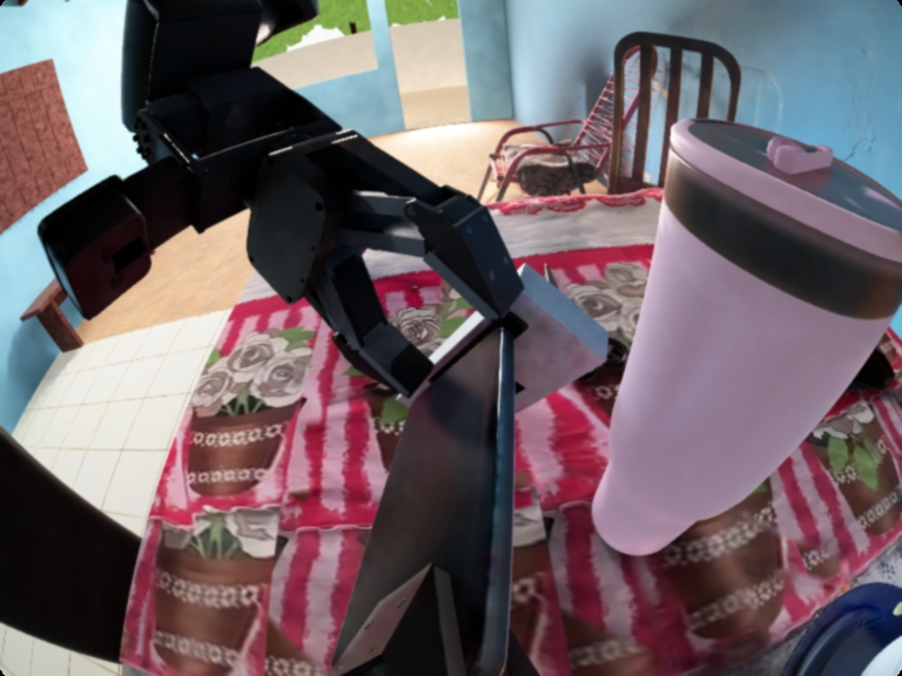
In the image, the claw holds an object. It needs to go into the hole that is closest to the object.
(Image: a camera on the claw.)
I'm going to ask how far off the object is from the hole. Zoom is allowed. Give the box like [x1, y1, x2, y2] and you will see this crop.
[250, 210, 640, 600]
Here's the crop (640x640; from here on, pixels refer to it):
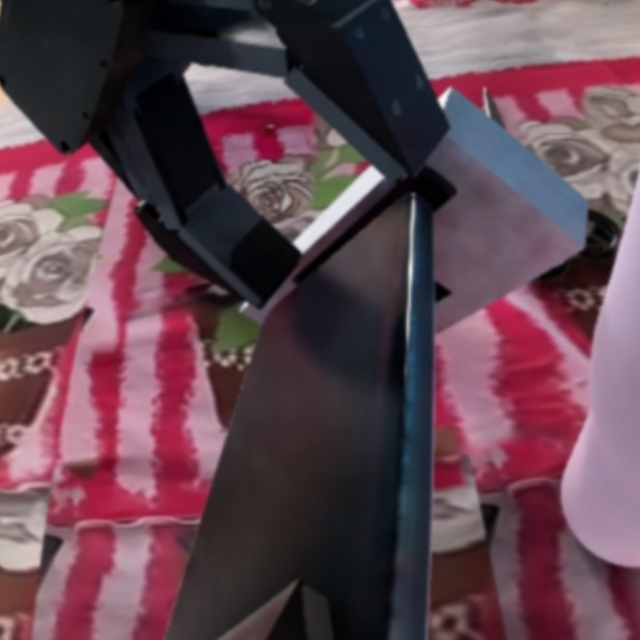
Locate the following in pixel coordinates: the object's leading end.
(342, 260)
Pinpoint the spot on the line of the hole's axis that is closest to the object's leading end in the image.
(353, 268)
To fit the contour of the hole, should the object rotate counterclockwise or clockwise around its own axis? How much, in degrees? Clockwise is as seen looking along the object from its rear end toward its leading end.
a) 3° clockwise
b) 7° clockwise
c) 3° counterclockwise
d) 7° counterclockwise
d
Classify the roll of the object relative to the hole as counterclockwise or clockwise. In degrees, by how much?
clockwise, 7°
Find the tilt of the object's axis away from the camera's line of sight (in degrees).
36°
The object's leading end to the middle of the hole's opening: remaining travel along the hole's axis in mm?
12.5 mm
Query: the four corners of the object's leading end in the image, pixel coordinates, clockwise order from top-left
(271, 305), (406, 190), (424, 206), (288, 318)
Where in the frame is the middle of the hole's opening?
(364, 243)
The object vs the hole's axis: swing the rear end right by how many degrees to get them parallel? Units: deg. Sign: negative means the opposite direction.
-8
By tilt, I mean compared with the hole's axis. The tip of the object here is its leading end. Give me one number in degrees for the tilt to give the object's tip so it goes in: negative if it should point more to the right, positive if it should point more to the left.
-8°
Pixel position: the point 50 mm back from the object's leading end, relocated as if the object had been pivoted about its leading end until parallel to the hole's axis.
(285, 382)
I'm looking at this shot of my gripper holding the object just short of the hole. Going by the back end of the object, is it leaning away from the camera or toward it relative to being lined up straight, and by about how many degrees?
Toward the camera, 17°
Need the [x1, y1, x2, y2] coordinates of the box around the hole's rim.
[294, 168, 454, 298]
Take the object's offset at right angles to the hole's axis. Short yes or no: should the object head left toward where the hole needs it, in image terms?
No
